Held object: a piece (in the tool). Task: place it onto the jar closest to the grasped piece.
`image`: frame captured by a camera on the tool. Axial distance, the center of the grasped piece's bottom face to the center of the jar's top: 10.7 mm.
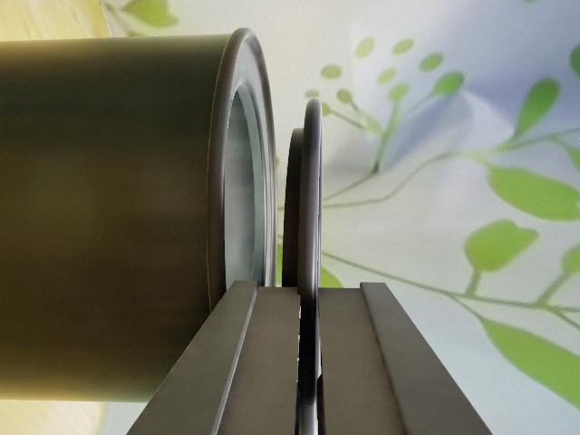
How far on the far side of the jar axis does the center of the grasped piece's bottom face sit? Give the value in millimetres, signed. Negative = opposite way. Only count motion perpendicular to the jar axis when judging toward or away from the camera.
-13.5
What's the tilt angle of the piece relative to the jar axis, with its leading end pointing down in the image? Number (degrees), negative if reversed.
-1
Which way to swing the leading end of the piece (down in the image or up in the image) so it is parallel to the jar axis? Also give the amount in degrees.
1° down
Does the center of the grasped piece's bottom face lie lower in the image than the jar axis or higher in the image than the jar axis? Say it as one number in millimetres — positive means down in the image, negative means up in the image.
14.5
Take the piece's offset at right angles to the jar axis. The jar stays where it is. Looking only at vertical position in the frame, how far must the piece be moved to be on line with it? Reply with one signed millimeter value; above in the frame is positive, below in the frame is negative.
+14.5 mm
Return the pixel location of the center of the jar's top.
[260, 219]
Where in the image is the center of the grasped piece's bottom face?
[294, 272]
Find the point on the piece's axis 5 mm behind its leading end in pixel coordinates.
[313, 273]
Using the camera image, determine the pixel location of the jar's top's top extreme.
[261, 42]
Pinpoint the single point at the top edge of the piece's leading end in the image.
[296, 130]
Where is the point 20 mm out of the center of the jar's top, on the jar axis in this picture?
[330, 219]
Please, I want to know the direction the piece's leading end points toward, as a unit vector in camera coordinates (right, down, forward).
[-1.00, -0.02, 0.07]
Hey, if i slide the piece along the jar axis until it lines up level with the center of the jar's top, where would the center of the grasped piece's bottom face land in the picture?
[252, 272]
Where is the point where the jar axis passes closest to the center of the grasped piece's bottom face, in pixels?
[297, 219]
